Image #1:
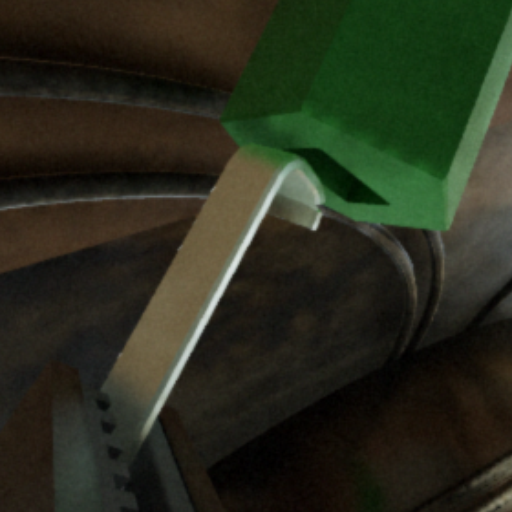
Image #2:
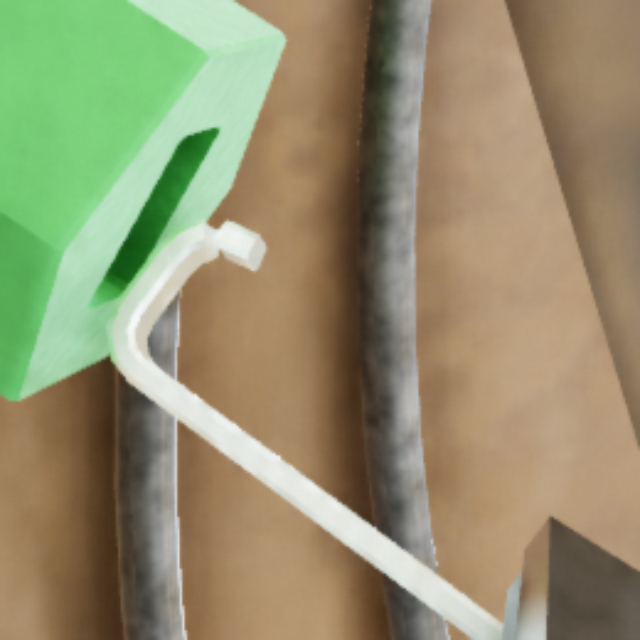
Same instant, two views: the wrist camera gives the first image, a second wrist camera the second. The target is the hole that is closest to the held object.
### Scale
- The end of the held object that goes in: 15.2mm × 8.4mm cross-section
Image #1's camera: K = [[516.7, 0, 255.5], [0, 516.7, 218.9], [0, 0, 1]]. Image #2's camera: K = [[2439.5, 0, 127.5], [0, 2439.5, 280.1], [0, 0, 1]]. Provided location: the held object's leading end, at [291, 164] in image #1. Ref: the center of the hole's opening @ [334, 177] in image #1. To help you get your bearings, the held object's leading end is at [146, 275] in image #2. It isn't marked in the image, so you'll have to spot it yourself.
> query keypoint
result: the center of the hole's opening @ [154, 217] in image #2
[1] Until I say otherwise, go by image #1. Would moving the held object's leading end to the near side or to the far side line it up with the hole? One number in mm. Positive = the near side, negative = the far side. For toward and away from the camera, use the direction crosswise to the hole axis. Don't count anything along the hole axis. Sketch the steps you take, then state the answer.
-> Image #1: leading end at [291, 164], hole at [334, 177]
Image #2: leading end at [146, 275], hole at [154, 217]
Let g be the gap along the axis, d the offset away from image #1's camera, and s the offset to the right in image #1
s ≈ -6.3 mm
In image #1 it looks 0.6 mm out along the axis: 0.95 g + 0.32 d + 0.01 s = 0.6
In image #2 it looks 4.2 mm across the axis (down is positive): -0.82 d - 0.57 s = 4.2
Solving: g = 0.9 mm, d = -0.7 mm
Answer: -0.7
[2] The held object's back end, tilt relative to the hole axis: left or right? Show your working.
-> Leading end at [291, 164]
30 mm back along its center line: [186, 360]
If it were straight, that would be at [198, 367]
The difference has a component of 13.7 px left
At about 7.74 px/mm, that's 13.7 / 7.74 = 1.8 mm
Its back end leans asin(1.8 / 30) = 3° that way, so its leading end points right
Answer: Left
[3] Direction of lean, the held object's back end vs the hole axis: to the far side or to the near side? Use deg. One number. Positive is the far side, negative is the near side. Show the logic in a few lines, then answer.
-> If it were straight, the held object would be seen about 72° from end-on
It's seen about 72° from end-on
Its back end leans 72 - 72 = 0°
Answer: 0
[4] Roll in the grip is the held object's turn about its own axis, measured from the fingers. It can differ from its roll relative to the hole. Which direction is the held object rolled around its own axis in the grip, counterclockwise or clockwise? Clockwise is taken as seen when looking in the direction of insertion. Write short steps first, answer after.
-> Across its leading end, its midline runs from [268, 158] to [316, 171]
Square in the fingers, that would run from [275, 164] to [309, 164]
So it's rolled about 24° clockwise
Answer: Clockwise
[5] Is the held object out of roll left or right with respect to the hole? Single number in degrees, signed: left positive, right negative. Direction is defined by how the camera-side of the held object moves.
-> -21
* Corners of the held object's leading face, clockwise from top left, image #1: [248, 135], [298, 147], [331, 191], [285, 178]
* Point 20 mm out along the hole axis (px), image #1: [277, 309]
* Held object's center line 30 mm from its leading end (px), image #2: [455, 502]
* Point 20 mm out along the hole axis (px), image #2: [368, 361]
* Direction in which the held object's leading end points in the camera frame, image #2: [-0.79, -0.58, 0.18]
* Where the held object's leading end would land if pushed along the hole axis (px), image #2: [136, 269]
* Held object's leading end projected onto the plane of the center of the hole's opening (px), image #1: [294, 158]
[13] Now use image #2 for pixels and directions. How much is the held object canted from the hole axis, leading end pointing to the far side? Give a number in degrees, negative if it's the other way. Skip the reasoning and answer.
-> -3
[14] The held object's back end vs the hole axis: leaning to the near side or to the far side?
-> Far side
